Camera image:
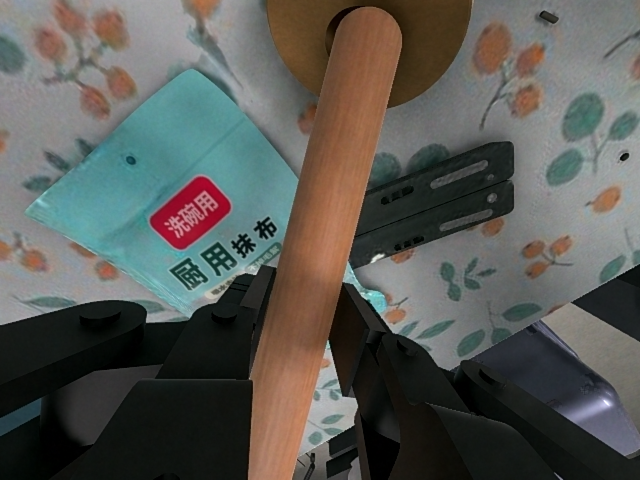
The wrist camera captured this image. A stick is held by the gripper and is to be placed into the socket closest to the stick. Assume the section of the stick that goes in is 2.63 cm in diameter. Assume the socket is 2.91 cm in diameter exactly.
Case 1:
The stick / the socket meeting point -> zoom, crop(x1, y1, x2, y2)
crop(250, 0, 610, 360)
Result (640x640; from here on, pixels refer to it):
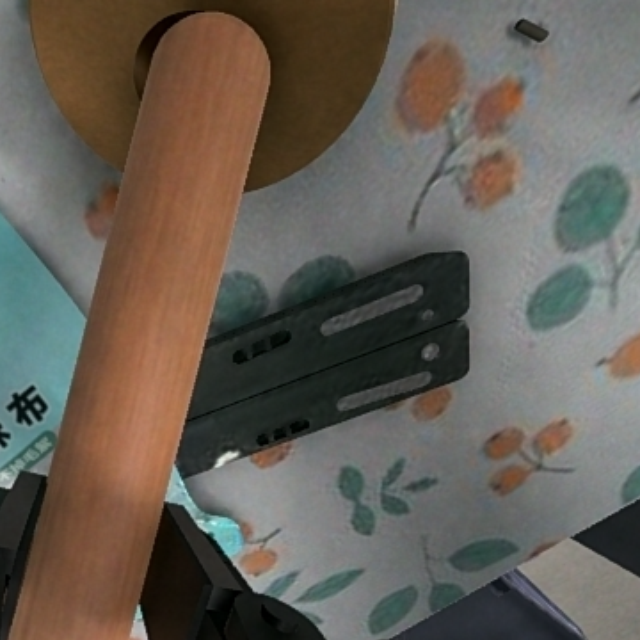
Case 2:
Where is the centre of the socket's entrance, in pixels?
[193, 83]
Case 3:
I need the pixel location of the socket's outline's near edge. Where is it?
[208, 12]
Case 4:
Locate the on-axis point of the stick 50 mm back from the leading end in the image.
[155, 292]
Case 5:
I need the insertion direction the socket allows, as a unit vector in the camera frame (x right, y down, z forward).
[0.23, -0.97, 0.05]
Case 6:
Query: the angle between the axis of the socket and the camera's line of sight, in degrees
44°
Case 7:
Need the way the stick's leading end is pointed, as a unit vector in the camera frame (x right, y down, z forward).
[0.24, -0.97, -0.04]
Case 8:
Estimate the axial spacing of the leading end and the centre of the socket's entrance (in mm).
2.3 mm
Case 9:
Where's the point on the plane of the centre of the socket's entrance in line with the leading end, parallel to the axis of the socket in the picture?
[213, 58]
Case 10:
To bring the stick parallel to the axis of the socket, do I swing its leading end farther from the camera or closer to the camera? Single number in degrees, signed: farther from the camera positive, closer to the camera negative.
5
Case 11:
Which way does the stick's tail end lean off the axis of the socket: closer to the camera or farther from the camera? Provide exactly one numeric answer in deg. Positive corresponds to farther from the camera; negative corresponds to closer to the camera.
5
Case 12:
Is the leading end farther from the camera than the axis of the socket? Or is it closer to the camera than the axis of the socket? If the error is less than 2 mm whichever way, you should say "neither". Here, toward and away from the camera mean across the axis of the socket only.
closer
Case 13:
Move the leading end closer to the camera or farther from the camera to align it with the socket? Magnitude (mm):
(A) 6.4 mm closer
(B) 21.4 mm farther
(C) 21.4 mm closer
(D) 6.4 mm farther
D
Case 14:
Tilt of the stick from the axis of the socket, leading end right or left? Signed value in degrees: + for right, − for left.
1
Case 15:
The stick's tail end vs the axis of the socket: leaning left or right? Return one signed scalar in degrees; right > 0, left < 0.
-1
